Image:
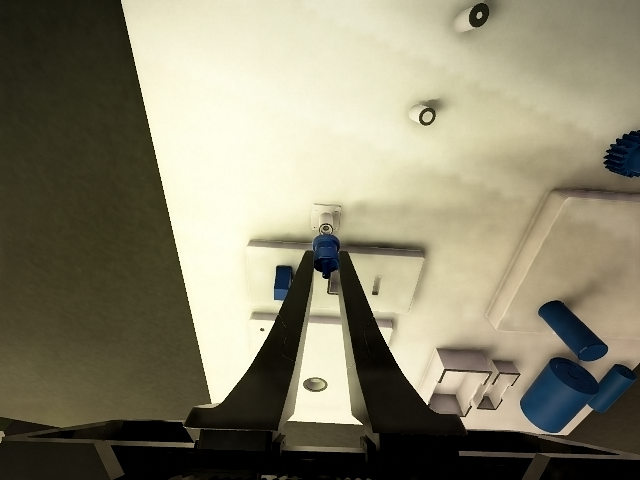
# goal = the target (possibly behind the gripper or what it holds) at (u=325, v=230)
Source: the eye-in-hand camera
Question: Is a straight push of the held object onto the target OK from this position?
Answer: Not yet. Tilt the held object's tail end 15.9 deg closer to the camera, pivoting on its leading end. Move the held object 2.2 mm farther from the camera. Then slide it straight on.
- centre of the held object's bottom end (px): x=326, y=243
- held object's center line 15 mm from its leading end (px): x=326, y=265
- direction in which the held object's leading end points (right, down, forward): [0.01, -0.72, 0.69]
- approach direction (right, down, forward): [0.02, -0.51, 0.86]
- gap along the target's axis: 18.4 mm
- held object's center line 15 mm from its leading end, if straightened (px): x=326, y=259
